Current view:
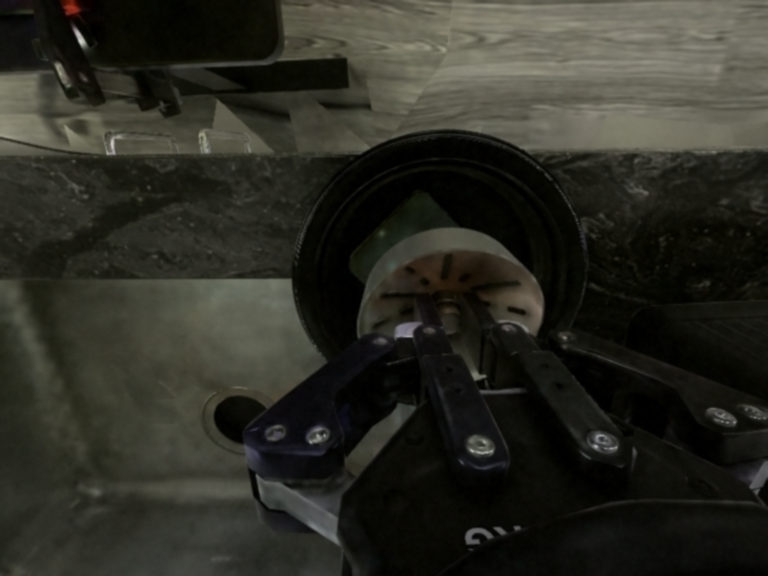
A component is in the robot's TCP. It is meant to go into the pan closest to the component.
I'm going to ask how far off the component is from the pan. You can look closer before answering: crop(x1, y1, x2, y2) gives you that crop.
crop(270, 40, 740, 510)
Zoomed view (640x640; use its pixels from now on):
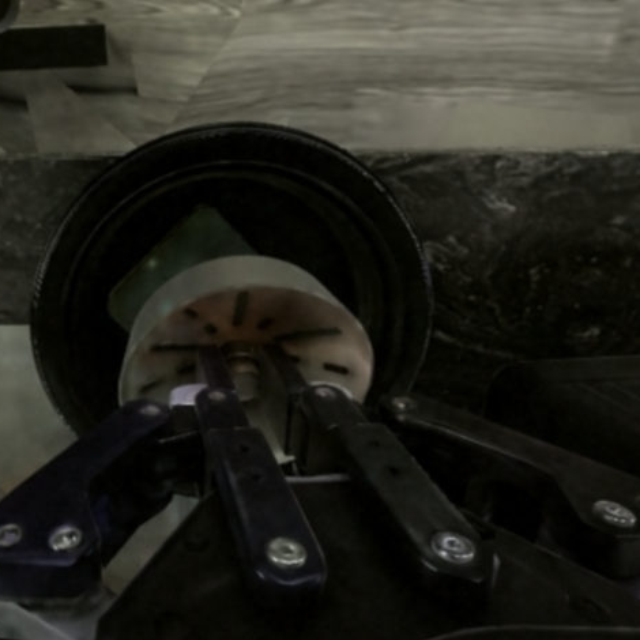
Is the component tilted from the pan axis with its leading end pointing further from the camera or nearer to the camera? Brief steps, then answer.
If it were straight, the component would be seen about 24° from end-on
It's seen about 40° from end-on
Its back end leans 40 - 24 = 16° further from the camera, so its leading end points nearer to the camera
Answer: Nearer
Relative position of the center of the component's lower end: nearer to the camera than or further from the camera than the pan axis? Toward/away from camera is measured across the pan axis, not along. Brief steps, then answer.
Leading end at (233, 349), pan at (228, 343)
Gap along the axis ≈ 30.1 mm
Pushed straight in, it lands at (224, 323)
Its miss has a component of 20.3 px nearer to the camera
Scale that way ≈ 2.13 px/mm
Offset = 20.3 / 2.13 = 9.5 mm
Answer: Nearer
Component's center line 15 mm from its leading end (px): (240, 375)
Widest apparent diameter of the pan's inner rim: 351 px
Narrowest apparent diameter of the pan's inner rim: 322 px
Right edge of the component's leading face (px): (338, 319)
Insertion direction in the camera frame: [0.03, -0.36, 0.93]
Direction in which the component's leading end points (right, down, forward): [-0.03, -0.60, 0.80]
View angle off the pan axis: 23°
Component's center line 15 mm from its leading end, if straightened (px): (238, 365)
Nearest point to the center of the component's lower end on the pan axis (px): (237, 371)
